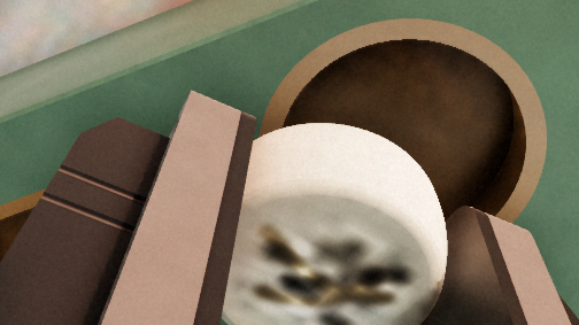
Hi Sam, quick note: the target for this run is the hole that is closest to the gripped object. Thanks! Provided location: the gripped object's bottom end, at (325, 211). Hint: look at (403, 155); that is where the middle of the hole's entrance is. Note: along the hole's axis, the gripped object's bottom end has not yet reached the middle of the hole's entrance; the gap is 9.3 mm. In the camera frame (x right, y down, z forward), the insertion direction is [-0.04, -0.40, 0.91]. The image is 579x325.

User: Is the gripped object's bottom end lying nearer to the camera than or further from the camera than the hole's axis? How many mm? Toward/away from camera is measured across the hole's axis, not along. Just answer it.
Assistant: 0.1 mm further
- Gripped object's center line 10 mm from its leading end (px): (319, 280)
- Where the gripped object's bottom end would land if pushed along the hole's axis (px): (323, 166)
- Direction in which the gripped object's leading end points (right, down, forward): [0.04, -0.52, 0.85]
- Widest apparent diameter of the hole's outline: 248 px
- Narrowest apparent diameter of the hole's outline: 215 px
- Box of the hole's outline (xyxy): [279, 39, 526, 256]
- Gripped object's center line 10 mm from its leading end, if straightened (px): (328, 269)
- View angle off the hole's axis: 30 degrees

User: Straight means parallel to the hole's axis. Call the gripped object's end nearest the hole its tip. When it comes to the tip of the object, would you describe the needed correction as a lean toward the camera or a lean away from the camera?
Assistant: Away

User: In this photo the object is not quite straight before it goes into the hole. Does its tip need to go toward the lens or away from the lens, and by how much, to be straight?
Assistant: Away from the lens, 7°
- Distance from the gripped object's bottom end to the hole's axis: 9.4 mm
